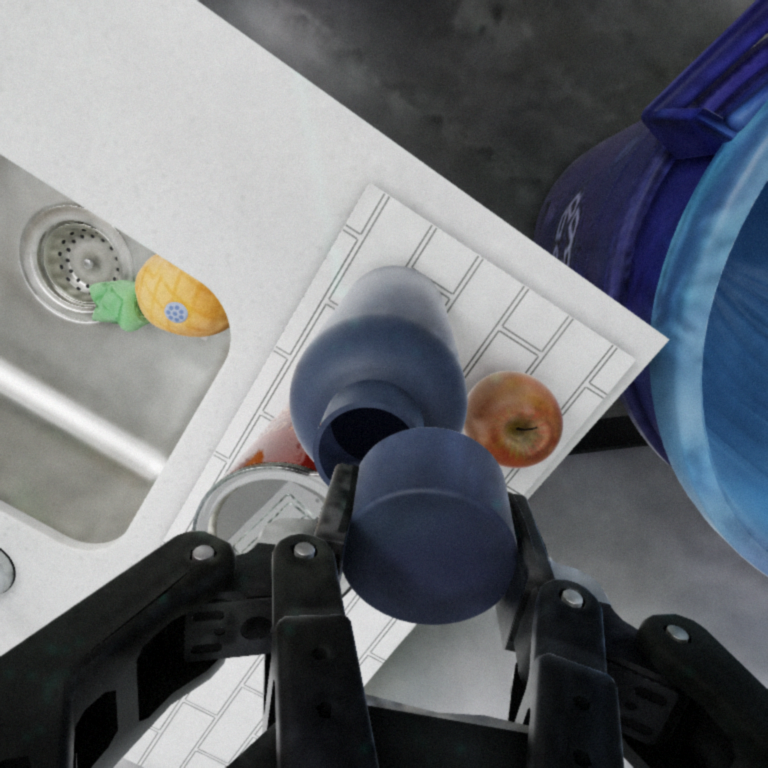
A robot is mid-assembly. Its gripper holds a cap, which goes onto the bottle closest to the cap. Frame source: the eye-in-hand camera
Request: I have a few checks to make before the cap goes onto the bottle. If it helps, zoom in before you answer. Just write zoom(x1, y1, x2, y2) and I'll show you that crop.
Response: zoom(170, 300, 550, 680)
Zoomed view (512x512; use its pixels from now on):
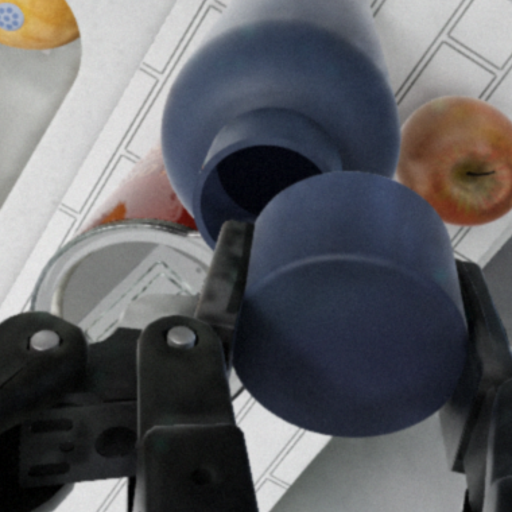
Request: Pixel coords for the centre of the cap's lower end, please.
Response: [349, 256]
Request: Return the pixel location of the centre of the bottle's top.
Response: [267, 207]
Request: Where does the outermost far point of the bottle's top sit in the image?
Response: [263, 274]
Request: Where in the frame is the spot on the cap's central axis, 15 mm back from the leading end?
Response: [348, 304]
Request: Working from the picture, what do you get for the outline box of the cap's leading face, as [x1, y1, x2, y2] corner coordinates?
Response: [249, 168, 452, 335]
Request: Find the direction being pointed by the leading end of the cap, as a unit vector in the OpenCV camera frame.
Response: [0.09, -0.43, 0.90]
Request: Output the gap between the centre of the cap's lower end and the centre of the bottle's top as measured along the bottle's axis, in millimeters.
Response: 23
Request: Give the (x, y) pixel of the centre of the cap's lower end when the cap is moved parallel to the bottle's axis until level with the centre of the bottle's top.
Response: [347, 208]
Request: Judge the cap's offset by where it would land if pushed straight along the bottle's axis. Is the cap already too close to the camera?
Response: Yes
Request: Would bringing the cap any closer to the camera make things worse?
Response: Yes
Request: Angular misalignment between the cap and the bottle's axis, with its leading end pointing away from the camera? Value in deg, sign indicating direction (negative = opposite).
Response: -7
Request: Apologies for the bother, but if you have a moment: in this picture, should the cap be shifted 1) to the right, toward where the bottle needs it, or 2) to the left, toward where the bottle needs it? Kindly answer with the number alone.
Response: 2
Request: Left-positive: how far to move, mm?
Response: 19 mm
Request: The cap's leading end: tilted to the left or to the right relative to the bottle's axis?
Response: Right
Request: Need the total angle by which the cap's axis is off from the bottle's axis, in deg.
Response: 7
